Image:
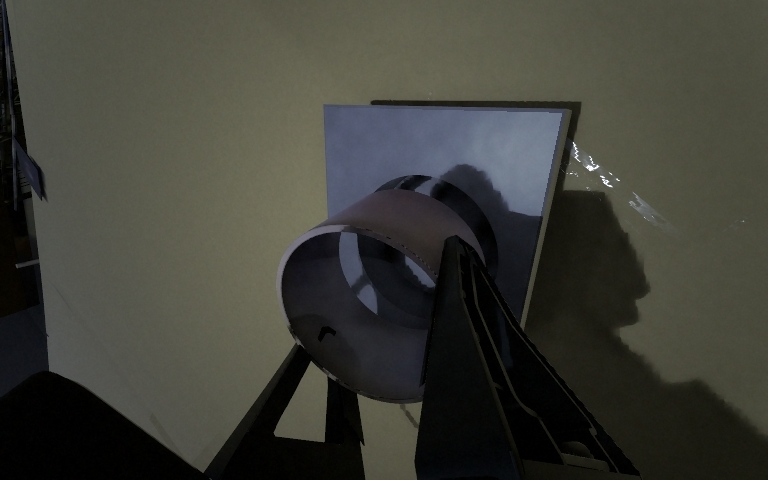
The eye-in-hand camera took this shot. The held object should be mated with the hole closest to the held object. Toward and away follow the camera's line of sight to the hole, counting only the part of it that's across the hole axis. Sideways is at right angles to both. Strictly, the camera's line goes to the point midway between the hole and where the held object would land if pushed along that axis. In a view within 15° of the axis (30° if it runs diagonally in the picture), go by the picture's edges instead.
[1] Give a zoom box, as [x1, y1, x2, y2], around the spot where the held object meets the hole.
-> [330, 50, 630, 350]
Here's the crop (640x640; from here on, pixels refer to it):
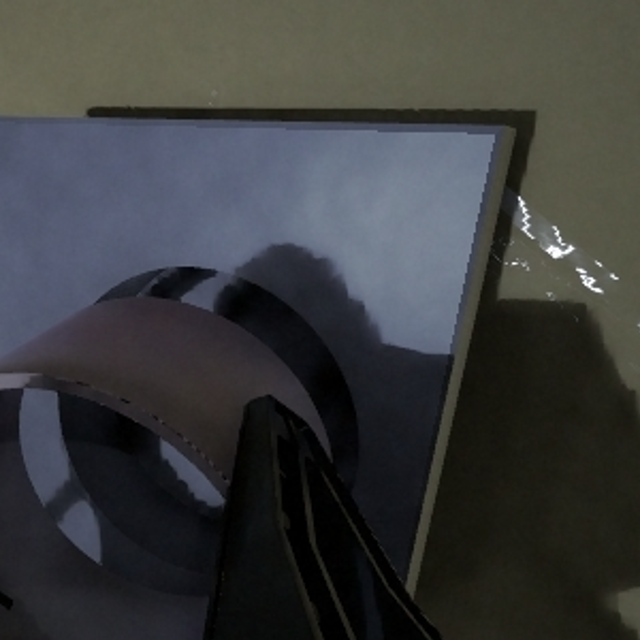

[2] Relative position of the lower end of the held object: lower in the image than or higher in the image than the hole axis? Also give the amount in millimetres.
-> Lower, 1.0 mm

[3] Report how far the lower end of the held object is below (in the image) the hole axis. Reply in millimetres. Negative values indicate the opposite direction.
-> +1.0
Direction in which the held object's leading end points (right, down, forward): [0.41, -0.39, 0.83]
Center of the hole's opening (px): (191, 430)
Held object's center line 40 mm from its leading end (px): (83, 557)

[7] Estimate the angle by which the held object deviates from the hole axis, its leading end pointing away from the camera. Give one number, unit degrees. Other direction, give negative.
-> +2

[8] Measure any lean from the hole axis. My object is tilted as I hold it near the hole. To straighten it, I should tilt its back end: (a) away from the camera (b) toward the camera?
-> a

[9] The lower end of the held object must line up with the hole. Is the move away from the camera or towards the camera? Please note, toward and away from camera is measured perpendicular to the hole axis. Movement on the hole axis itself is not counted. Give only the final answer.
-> Towards

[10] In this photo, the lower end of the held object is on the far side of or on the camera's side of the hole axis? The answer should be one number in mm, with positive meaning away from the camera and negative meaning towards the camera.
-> +4.1
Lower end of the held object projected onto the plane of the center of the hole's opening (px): (183, 442)
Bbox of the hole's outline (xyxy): [57, 266, 358, 576]
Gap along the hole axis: 14.4 mm
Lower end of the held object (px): (157, 463)
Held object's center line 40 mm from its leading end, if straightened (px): (62, 539)

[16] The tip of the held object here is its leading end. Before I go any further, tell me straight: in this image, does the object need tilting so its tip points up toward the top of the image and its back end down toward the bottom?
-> No

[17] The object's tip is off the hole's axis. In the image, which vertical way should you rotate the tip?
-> Down
